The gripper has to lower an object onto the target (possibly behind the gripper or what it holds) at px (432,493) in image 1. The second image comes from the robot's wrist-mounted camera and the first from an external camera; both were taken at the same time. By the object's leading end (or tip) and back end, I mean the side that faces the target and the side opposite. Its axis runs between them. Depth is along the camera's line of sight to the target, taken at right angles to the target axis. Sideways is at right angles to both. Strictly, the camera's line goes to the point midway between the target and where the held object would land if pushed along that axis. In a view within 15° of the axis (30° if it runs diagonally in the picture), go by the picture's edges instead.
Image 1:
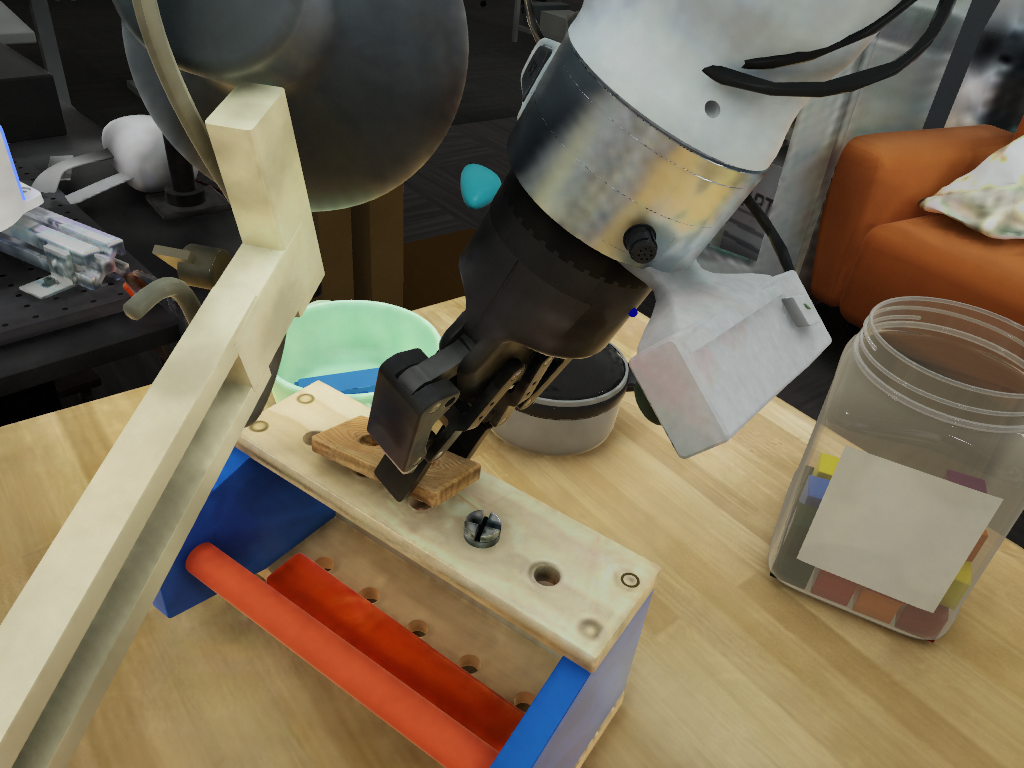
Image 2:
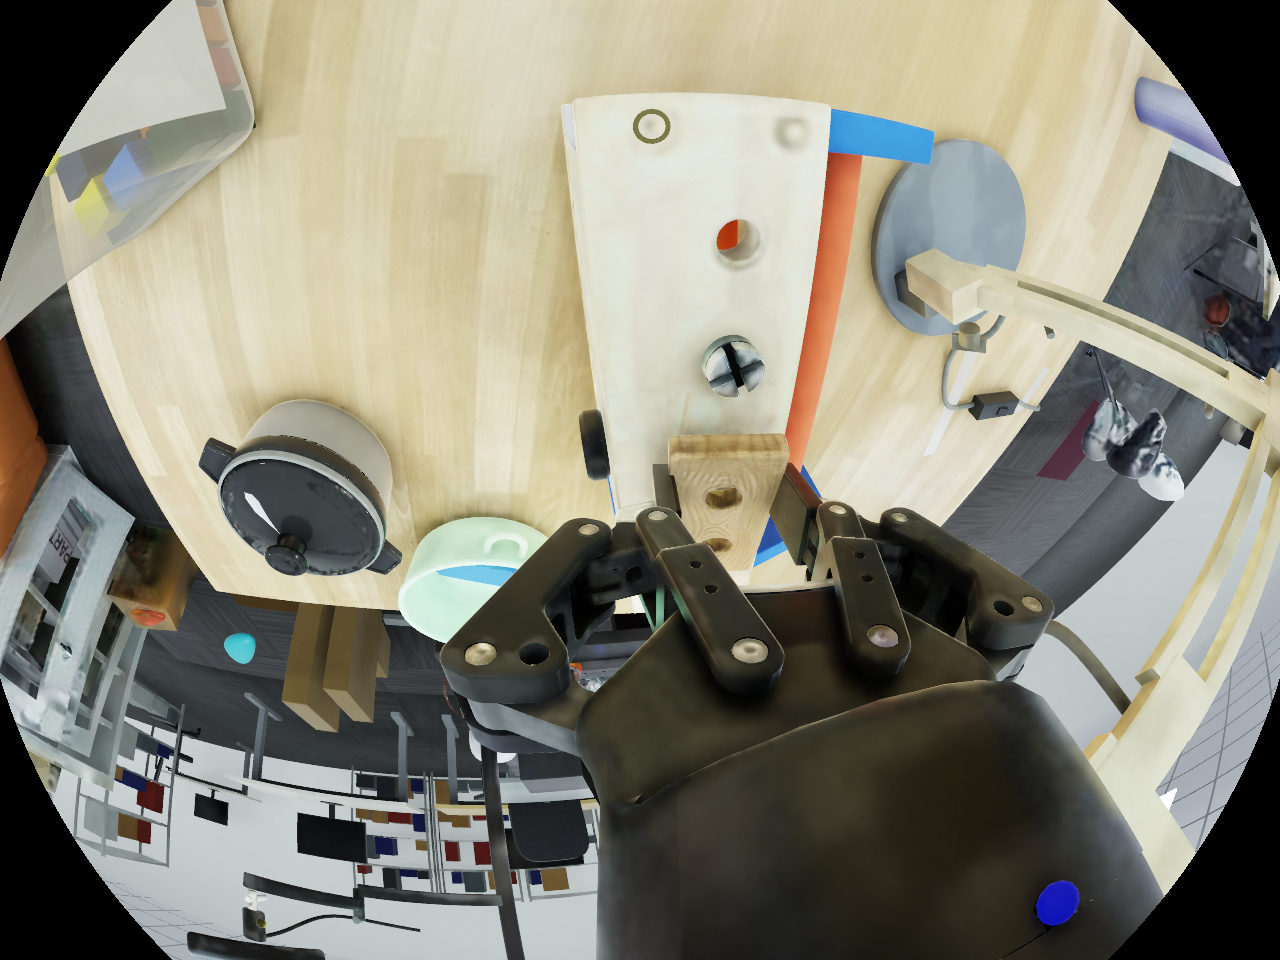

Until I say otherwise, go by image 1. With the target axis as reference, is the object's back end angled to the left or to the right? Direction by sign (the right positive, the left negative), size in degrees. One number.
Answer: 2
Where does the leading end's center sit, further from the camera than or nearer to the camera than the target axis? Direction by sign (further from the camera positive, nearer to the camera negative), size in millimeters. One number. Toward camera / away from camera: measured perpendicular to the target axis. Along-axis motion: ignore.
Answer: 11.7
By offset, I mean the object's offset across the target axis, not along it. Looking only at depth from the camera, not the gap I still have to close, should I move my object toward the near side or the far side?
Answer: Toward the near side.
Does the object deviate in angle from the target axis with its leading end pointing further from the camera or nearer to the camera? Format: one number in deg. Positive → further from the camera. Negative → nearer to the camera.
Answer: -12
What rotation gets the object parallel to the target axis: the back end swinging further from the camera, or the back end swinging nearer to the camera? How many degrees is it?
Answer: Nearer, 12°
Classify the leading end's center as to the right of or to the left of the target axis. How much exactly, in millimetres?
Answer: Left, 20.7 mm
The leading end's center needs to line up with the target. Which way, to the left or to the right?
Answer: Right
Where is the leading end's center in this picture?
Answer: [394, 464]
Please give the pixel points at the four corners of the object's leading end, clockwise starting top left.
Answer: [309, 451], [360, 427], [481, 478], [435, 508]
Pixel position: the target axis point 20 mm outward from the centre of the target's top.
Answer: [433, 465]
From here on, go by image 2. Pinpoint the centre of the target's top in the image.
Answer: [703, 449]
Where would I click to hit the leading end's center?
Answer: [716, 506]
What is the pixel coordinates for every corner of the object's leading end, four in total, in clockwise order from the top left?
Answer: [668, 434], [786, 431], [748, 554], [666, 557]
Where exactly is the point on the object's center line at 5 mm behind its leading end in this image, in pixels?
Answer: [717, 516]
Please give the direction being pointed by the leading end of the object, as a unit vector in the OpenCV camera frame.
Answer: [-0.01, -0.80, 0.60]
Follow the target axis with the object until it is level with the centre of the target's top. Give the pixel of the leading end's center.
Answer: [710, 488]
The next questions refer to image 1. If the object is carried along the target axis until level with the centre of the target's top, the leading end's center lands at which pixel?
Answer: [394, 478]
